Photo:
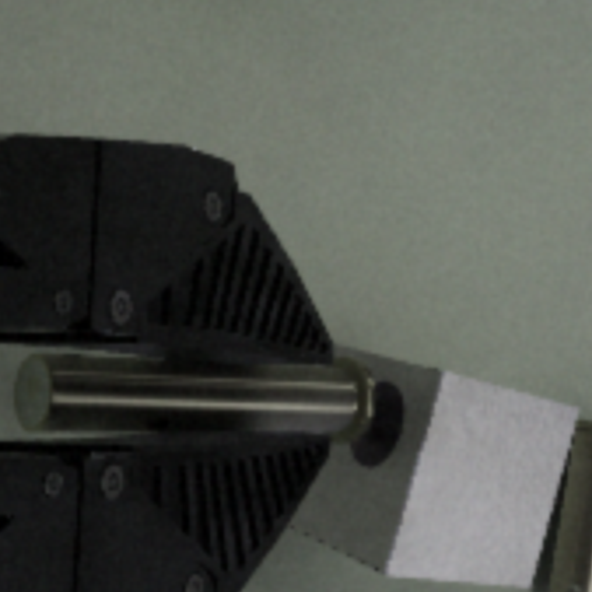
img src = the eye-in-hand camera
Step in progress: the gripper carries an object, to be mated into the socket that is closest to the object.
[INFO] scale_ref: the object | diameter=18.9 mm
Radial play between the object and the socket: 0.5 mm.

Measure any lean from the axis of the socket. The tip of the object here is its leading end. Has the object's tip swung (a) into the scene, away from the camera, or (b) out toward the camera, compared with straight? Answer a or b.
a

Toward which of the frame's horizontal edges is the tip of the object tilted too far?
Toward the top edge

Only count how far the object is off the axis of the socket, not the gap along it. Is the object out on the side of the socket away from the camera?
No

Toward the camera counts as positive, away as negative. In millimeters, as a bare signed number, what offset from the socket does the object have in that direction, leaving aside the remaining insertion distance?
3.4

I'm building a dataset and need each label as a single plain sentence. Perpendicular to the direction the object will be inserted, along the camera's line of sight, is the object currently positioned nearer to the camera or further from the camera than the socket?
It is positioned nearer to the camera.

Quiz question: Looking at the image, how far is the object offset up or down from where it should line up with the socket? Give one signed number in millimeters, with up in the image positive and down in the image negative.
+3.8 mm

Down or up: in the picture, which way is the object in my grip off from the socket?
up

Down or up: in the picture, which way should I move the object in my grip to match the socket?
down
